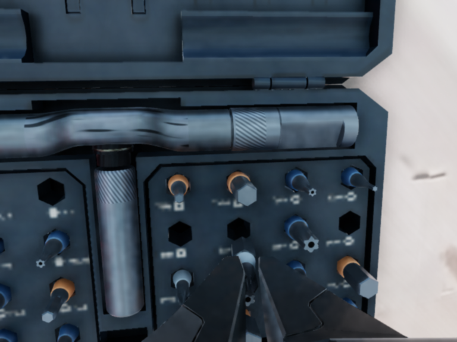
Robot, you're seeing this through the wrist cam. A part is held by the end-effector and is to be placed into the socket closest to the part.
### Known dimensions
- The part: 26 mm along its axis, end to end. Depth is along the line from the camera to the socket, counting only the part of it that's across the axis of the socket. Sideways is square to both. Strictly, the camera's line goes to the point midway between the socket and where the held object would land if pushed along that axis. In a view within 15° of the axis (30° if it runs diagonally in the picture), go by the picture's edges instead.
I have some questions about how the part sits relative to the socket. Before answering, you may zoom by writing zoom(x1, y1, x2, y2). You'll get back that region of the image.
zoom(190, 180, 300, 290)
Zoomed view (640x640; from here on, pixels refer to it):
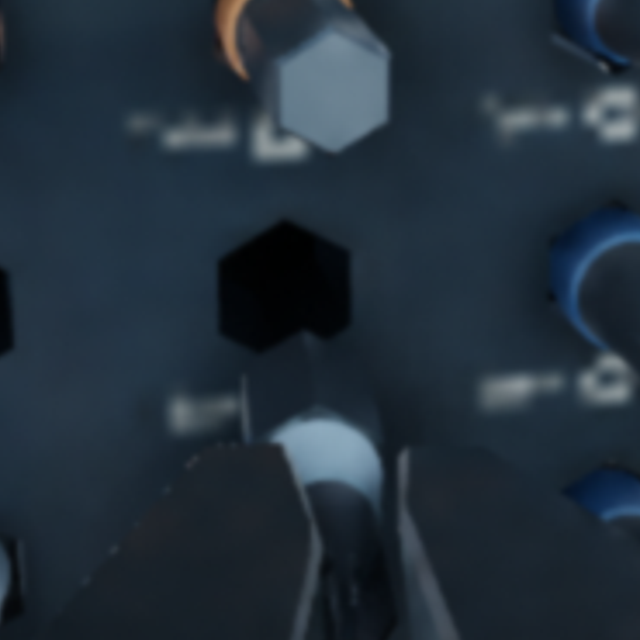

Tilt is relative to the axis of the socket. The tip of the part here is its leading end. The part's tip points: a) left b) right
b

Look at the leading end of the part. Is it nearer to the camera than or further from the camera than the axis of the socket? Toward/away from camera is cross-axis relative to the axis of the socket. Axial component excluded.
Further

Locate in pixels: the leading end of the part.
(303, 390)

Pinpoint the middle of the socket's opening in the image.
(286, 292)

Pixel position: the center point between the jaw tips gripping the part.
(330, 582)

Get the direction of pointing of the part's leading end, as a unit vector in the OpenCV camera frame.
[-0.04, -0.24, 0.97]

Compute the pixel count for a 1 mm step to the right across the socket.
18.9

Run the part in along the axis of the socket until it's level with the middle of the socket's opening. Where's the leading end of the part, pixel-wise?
(294, 369)

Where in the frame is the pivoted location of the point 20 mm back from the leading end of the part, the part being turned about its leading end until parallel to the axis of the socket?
(381, 570)
